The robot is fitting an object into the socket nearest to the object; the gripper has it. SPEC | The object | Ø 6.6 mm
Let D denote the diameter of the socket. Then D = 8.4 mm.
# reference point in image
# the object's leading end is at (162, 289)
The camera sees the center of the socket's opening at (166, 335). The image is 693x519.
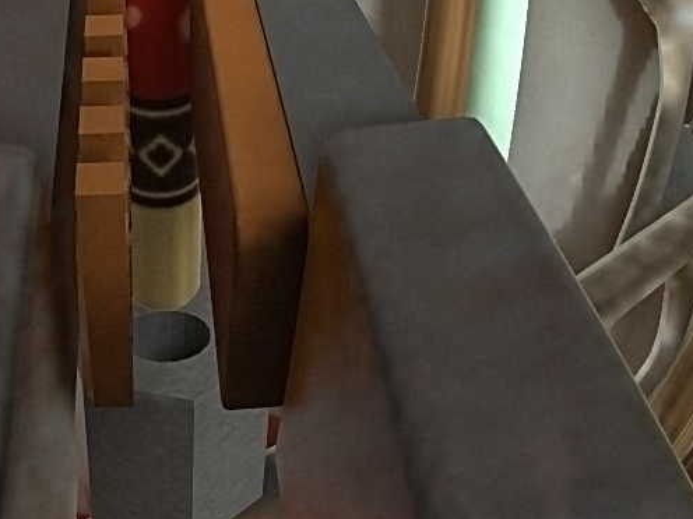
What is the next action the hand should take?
Swing the object's rear end 11 degrees away from the camera, pivoting on its leading end. Move the object 3.2 mm away from the camera. Then guide it straight in.
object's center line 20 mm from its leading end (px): (159, 108)
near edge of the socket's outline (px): (166, 362)
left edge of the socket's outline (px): (121, 336)
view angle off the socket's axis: 52 degrees
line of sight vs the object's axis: 45 degrees
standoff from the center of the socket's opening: 7.8 mm
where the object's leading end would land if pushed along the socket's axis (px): (163, 355)
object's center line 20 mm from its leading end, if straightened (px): (158, 86)
